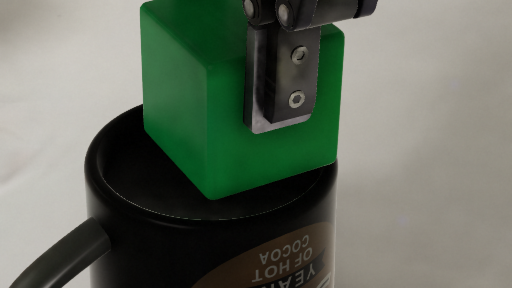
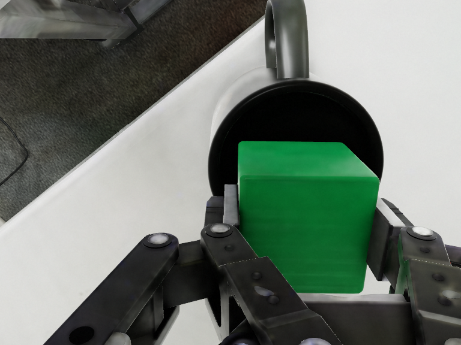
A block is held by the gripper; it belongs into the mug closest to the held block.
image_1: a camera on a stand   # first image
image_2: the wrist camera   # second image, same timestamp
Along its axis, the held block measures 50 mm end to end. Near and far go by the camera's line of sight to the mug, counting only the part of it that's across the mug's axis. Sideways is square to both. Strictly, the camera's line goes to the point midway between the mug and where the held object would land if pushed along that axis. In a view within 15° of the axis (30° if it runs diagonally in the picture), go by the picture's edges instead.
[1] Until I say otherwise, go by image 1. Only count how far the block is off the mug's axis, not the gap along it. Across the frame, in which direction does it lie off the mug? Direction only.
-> right

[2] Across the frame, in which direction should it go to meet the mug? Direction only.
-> left

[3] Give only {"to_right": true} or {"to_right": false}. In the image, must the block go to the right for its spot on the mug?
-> {"to_right": false}
